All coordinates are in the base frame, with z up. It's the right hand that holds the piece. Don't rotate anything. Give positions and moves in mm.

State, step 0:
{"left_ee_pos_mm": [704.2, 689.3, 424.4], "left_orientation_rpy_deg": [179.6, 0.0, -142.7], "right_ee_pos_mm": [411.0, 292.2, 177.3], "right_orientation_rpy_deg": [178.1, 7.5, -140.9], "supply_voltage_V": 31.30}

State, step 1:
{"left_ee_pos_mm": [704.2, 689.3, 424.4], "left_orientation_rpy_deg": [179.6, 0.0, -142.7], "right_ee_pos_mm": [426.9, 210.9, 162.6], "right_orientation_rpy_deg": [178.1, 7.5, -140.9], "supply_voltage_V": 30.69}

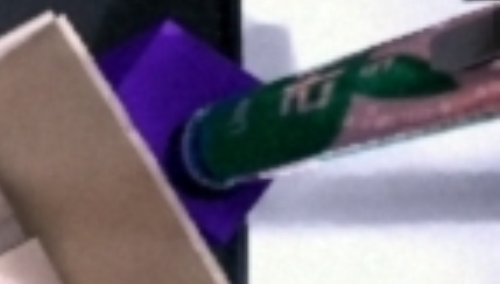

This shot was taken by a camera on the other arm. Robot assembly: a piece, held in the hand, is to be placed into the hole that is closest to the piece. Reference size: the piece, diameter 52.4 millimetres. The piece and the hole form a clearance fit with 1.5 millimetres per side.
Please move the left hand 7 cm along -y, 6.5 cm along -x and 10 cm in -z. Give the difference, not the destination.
[-65.0, -70.0, -100.0]
